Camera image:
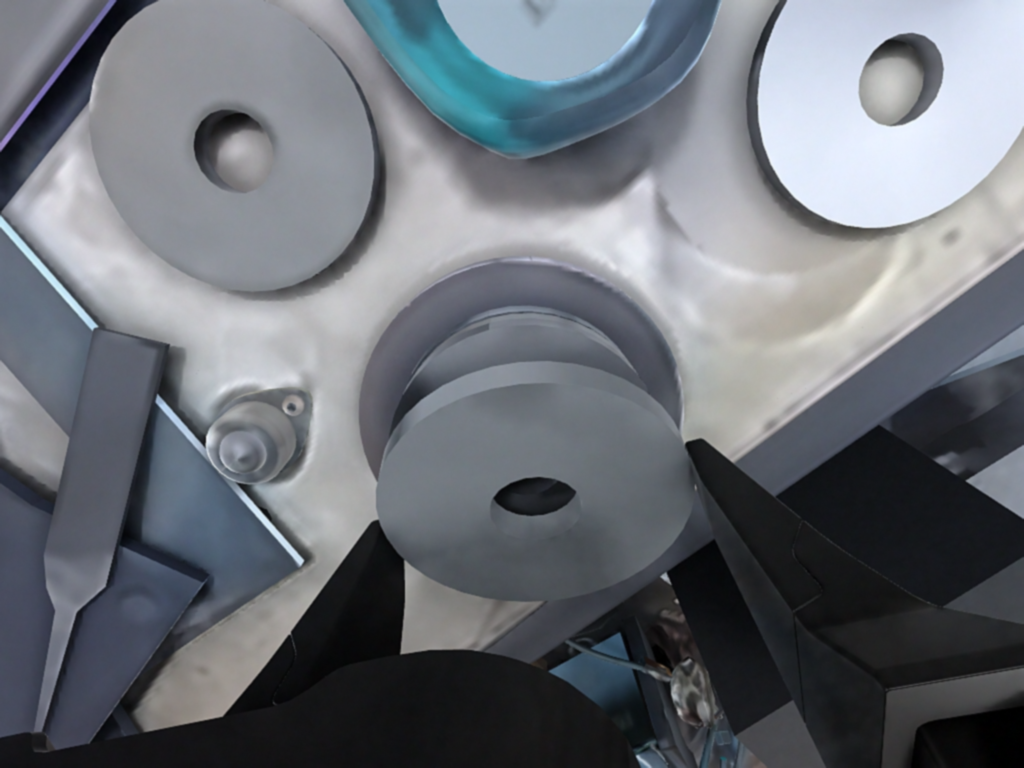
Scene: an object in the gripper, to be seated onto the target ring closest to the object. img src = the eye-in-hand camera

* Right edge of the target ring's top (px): (665, 446)
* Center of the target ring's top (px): (526, 459)
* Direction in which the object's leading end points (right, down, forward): [-0.03, -0.60, 0.80]
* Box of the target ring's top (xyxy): [388, 324, 662, 574]
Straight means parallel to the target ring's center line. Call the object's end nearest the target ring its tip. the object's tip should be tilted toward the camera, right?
no
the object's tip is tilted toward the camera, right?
yes
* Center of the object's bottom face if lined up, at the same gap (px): (528, 487)
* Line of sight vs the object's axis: 46.6°
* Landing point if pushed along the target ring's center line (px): (531, 458)
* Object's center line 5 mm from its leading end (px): (535, 501)
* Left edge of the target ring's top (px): (388, 471)
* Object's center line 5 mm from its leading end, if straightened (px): (535, 496)
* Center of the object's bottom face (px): (533, 486)
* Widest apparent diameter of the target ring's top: 276 px
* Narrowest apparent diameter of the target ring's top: 249 px
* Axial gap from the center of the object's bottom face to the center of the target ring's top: 15.1 mm
